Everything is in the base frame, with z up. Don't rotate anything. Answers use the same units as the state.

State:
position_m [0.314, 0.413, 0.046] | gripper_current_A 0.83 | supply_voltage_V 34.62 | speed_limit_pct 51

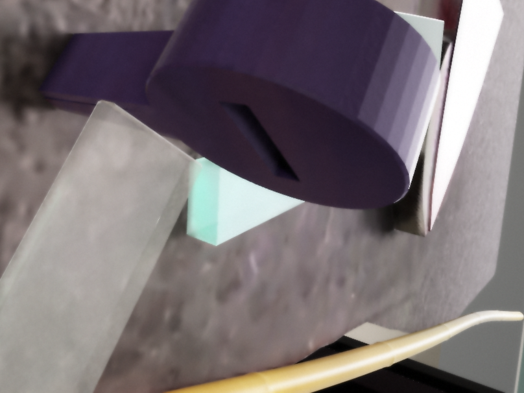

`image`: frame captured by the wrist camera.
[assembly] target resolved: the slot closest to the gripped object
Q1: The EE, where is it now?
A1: [0.314, 0.413, 0.046]
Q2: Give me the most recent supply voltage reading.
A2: 34.62 V
